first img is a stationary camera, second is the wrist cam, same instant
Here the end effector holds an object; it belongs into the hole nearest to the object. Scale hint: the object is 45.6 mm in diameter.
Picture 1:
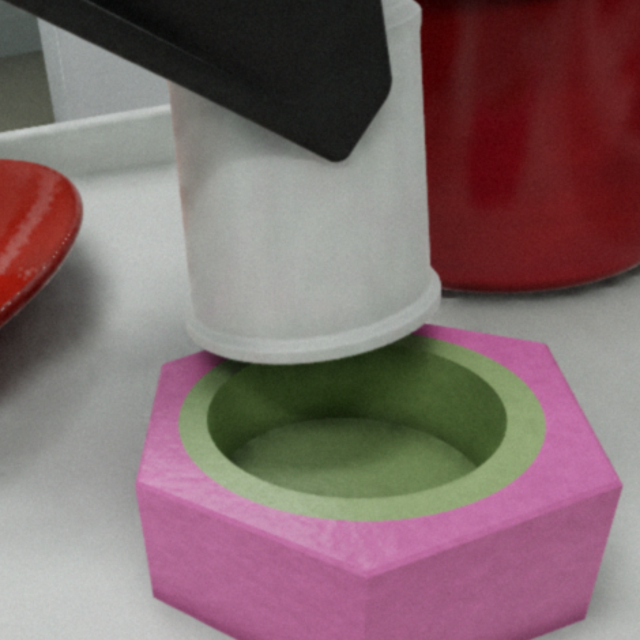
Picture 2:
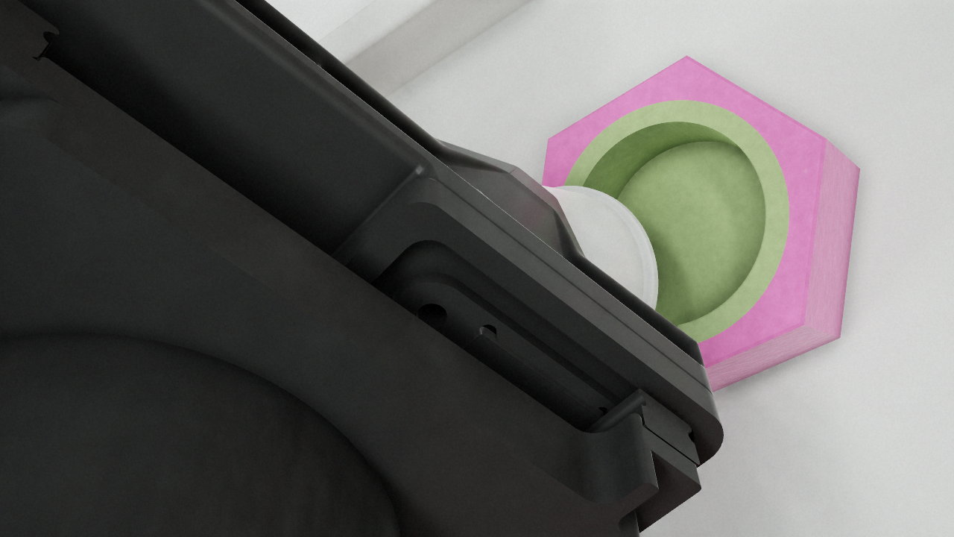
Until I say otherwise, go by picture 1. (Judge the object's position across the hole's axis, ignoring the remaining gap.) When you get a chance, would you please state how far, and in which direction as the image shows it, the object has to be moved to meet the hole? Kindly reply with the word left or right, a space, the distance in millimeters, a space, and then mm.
right 7.0 mm
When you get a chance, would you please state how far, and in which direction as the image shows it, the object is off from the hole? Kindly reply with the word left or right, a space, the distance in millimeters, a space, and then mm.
left 7.0 mm
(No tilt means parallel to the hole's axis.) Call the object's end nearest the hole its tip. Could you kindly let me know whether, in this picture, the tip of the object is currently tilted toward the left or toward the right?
The tip is tilted toward the right.
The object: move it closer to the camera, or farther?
Closer
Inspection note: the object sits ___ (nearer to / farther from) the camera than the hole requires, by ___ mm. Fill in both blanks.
Farther from, 23.7 mm
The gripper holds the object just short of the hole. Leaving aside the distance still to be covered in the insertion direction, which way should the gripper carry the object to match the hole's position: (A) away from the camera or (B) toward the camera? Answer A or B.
B
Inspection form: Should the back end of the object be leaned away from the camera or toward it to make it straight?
The back end should be leaned 2° toward the camera.
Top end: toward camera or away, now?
away
